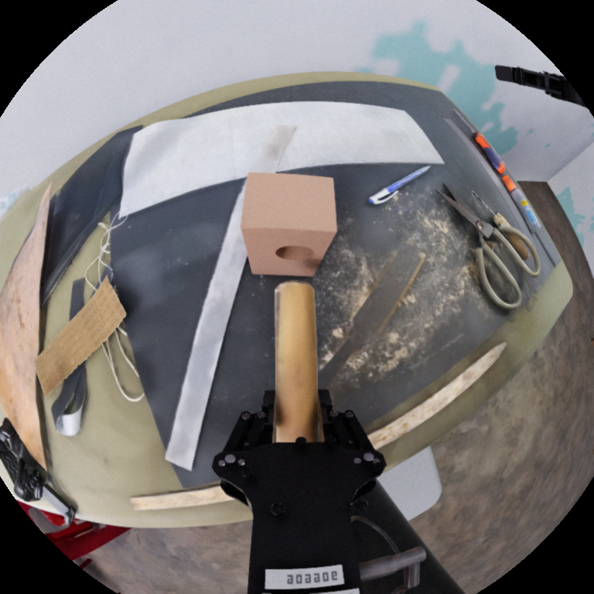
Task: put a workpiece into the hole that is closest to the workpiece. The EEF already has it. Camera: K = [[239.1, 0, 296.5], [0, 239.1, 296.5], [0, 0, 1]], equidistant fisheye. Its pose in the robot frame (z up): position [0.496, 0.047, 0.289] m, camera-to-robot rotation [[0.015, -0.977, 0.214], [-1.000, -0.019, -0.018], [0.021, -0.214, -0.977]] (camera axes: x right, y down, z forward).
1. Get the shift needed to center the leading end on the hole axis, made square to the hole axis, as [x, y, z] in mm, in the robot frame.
[0.0, 0.1, -0.1]

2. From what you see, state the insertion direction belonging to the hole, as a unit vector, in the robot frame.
[1.00, 0.00, 0.00]

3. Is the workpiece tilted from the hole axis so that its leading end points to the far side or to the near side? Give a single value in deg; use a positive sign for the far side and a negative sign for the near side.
7

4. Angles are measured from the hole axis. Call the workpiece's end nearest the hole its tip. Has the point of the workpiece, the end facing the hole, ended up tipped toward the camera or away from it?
Away from it

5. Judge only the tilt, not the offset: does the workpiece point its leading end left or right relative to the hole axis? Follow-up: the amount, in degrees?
left, 1°

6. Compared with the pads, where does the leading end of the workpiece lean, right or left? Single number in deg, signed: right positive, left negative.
0

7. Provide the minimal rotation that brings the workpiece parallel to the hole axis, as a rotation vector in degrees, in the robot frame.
[0, -7, -1]

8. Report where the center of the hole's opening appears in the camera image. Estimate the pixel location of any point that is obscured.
(295, 253)

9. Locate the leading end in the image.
(294, 286)

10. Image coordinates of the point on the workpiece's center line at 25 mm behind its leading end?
(294, 315)

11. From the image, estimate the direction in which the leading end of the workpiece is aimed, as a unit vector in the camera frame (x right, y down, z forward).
[-0.01, -0.94, 0.34]

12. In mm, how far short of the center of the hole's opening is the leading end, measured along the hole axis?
29 mm

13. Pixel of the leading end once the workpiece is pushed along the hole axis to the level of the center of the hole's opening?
(295, 253)

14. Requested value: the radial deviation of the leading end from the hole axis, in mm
0 mm
